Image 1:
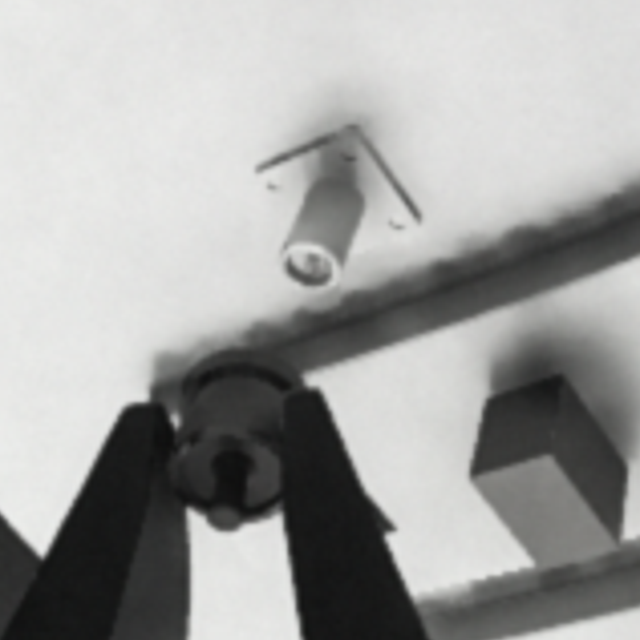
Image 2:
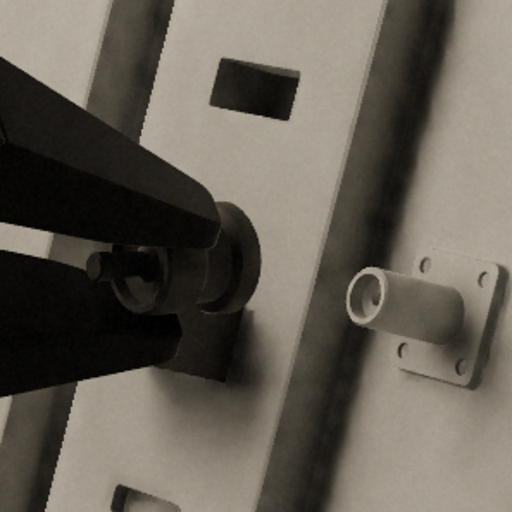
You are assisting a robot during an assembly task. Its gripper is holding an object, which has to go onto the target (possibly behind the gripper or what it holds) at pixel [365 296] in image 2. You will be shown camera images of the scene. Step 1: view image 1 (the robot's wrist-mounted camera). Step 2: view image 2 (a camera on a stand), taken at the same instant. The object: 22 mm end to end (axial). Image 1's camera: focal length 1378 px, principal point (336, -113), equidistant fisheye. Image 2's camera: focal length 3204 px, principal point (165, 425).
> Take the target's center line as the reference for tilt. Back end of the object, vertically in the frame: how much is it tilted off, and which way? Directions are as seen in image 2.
14°, down
